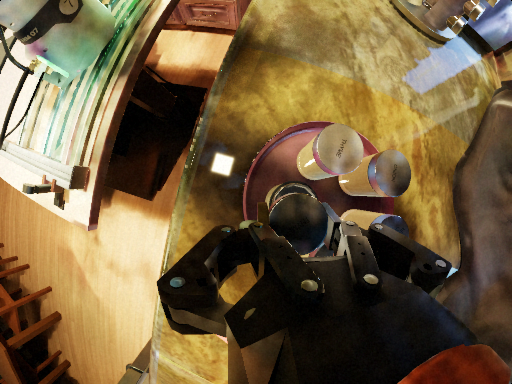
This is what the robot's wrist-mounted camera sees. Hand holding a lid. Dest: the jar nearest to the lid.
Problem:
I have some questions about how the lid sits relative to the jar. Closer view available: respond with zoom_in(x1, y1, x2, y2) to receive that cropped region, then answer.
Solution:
zoom_in(200, 150, 330, 280)
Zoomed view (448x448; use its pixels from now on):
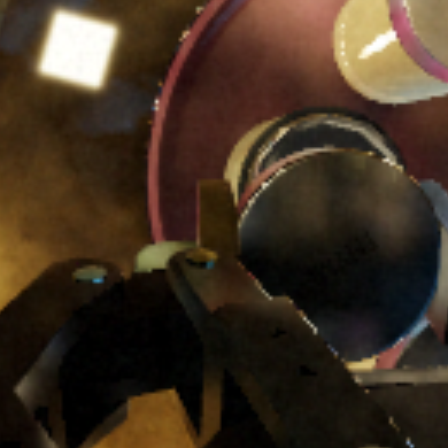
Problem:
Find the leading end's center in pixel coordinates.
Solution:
(327, 250)
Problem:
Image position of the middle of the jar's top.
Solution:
(333, 197)
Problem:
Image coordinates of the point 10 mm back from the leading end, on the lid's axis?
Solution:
(336, 257)
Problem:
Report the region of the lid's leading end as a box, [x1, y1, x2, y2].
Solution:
[225, 148, 425, 348]
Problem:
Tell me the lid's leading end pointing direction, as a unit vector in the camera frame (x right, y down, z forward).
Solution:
[-0.01, -0.01, 1.00]
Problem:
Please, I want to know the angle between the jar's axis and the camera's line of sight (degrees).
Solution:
11.2
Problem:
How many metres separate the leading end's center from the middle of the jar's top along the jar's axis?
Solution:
Unclear from nearly end-on: roughly 0.0010 to 0.0200 m. A look from the side would help.
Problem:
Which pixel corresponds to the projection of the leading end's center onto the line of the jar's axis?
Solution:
(346, 201)
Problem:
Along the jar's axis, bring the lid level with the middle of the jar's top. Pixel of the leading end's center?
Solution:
(316, 241)
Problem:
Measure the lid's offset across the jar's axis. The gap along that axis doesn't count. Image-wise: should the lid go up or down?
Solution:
Up
